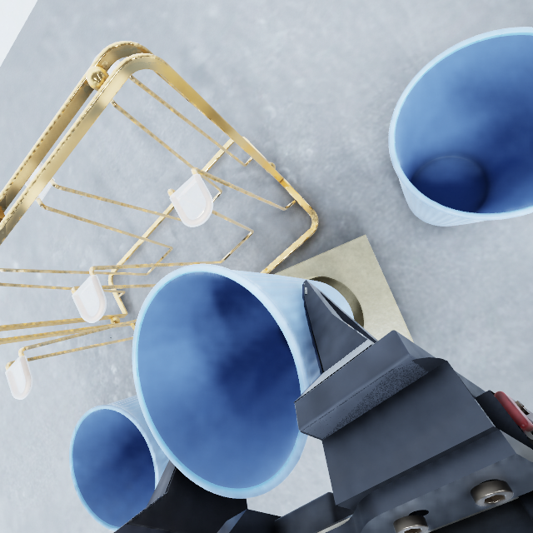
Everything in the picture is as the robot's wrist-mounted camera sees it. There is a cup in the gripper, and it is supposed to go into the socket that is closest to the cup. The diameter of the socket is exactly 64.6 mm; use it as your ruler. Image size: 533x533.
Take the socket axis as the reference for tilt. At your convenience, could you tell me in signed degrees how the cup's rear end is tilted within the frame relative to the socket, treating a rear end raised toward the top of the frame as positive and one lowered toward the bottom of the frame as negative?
-3.6°

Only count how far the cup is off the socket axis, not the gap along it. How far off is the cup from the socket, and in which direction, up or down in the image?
1.1 mm up

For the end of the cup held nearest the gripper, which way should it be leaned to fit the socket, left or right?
right

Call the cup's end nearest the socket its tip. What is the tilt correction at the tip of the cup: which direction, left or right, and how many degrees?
Left, 9.4°
